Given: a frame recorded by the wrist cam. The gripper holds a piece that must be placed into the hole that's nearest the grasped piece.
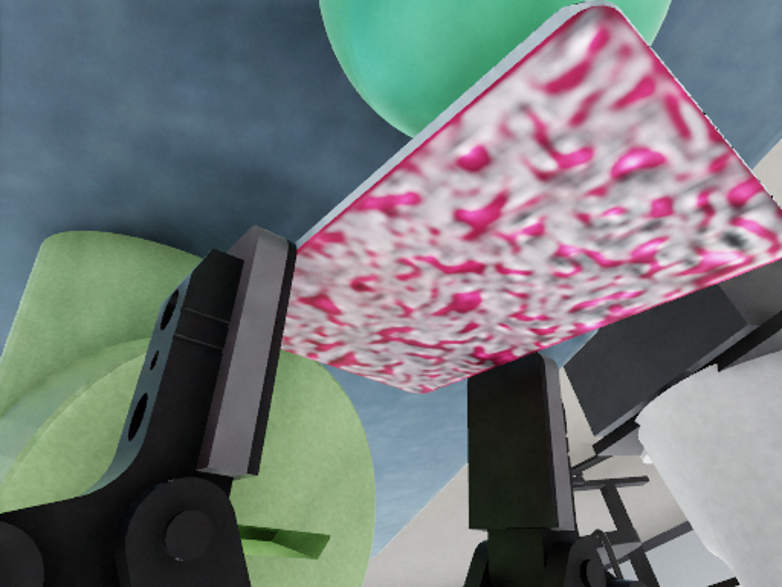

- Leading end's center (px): [330, 359]
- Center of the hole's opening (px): [229, 538]
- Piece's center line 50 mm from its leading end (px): [491, 271]
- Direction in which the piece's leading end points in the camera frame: [-0.64, 0.39, 0.66]
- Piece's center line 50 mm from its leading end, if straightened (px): [516, 351]
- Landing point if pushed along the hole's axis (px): [281, 361]
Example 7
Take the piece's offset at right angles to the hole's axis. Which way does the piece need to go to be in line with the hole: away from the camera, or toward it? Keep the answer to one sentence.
It needs to go toward the camera.
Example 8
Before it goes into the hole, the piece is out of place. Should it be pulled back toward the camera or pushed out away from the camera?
Pulled back
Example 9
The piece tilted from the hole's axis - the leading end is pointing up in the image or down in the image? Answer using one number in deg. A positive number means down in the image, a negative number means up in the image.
15
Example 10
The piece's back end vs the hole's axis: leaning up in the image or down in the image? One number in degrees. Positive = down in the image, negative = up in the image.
-15
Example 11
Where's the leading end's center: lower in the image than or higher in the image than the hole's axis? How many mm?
Higher, 43 mm
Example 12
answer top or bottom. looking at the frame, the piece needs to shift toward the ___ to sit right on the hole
bottom
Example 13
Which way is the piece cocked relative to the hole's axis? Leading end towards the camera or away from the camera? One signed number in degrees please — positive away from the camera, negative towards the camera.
8
